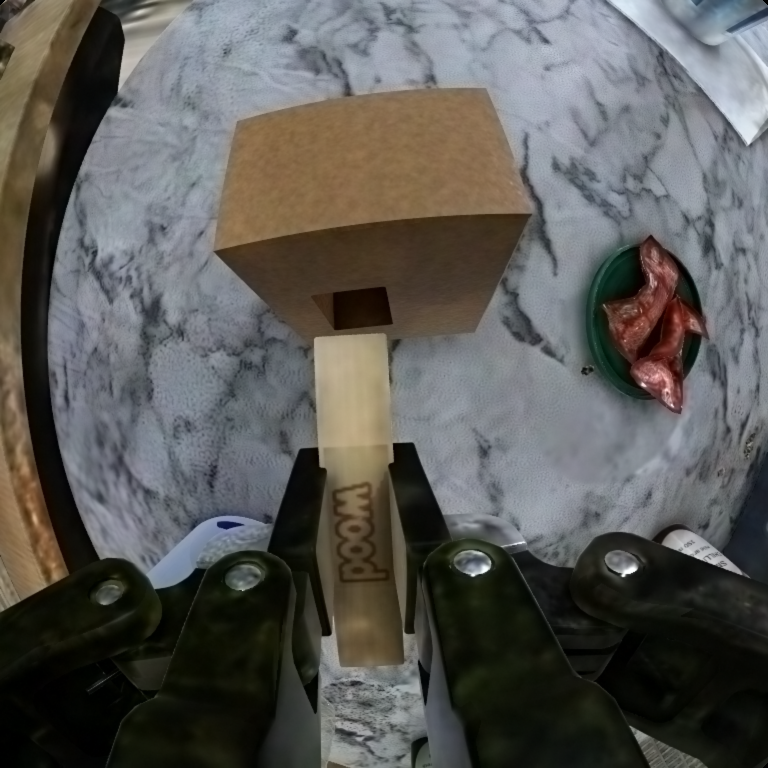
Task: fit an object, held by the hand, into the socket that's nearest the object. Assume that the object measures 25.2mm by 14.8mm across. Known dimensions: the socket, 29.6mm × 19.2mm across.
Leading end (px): (352, 346)
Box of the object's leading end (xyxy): [313, 332, 386, 357]
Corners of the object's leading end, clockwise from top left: (313, 336), (386, 332), (382, 354), (327, 357)
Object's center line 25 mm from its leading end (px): (358, 454)
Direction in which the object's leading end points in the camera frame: [-0.06, -0.99, 0.09]
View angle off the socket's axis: 69°
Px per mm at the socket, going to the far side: 1.3
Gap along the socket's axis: 1.50 cm
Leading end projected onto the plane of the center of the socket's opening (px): (349, 288)
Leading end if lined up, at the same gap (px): (359, 362)
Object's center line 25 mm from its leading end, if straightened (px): (359, 454)

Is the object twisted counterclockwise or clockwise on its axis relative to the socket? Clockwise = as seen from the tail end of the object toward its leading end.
Clockwise

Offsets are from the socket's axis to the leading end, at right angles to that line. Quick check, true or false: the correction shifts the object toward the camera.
False

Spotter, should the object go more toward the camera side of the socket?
No

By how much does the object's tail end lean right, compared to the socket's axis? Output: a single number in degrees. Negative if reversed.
-1

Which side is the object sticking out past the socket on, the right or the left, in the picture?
left

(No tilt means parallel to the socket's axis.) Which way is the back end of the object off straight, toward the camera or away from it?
Away from the camera, by 5°.

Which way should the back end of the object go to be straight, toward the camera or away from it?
Toward the camera, by 5°.
